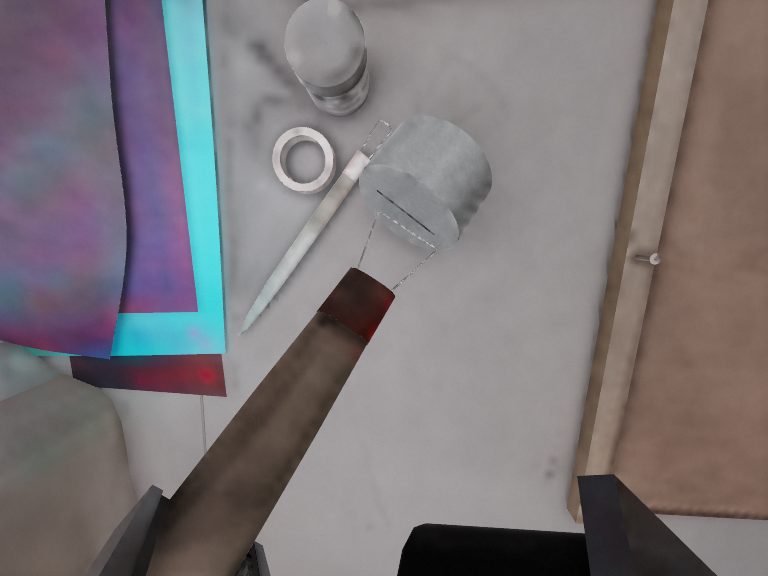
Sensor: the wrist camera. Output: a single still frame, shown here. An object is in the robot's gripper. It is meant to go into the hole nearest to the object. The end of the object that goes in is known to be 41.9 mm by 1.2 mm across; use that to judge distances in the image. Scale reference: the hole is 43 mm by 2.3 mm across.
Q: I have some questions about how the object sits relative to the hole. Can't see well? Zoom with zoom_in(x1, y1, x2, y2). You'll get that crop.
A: zoom_in(170, 100, 570, 500)
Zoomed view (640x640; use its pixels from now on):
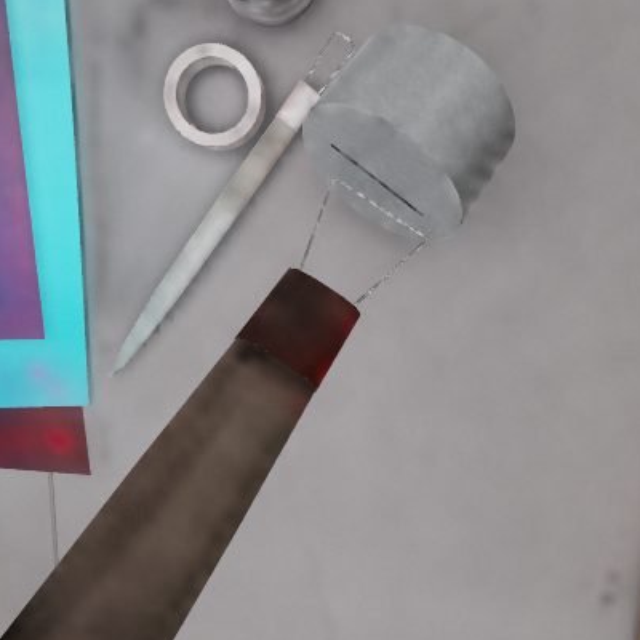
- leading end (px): [381, 207]
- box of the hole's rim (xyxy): [330, 144, 423, 216]
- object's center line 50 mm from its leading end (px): [320, 297]
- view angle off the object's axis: 42.0°
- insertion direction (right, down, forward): [0.56, -0.79, 0.24]
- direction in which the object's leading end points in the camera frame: [0.43, -0.68, 0.60]
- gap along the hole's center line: 6.1 mm
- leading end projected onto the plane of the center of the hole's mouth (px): [390, 195]
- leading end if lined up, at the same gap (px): [368, 192]
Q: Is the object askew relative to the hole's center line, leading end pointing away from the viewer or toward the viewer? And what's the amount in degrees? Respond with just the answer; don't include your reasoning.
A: away, 22.7°
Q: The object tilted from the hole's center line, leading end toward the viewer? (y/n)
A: no
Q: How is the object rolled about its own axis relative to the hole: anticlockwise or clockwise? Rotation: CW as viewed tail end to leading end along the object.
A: anticlockwise
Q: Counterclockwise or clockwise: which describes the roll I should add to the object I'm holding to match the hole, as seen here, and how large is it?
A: Clockwise, 5.5°.
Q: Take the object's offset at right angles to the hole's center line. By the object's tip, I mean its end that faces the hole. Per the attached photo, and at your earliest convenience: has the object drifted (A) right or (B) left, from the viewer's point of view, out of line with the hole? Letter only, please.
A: A
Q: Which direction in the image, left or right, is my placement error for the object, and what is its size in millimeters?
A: Right, 7.1 mm
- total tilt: 22.7°
